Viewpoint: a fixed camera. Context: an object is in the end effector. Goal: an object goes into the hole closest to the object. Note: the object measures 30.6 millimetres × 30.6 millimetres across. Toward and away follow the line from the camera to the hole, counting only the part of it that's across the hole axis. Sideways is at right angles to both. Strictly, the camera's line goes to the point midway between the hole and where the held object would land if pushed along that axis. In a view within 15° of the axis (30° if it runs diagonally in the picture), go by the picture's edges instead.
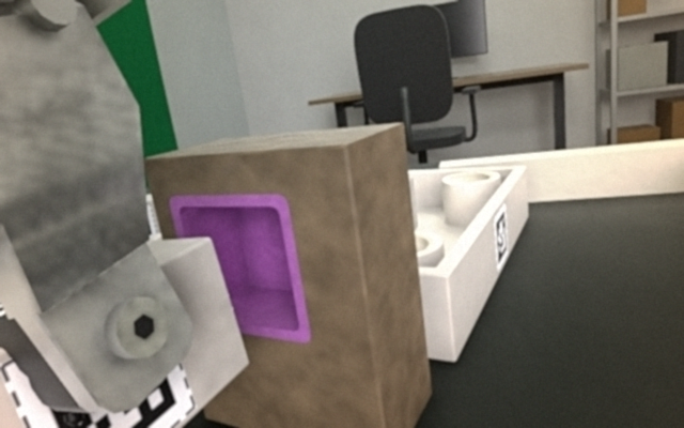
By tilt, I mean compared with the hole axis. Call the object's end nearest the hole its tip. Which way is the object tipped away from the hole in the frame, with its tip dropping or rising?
rising

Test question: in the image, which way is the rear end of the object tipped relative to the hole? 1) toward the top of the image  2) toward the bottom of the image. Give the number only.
2

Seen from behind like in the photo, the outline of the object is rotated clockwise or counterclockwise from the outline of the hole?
counterclockwise

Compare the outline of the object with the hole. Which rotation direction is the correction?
Clockwise
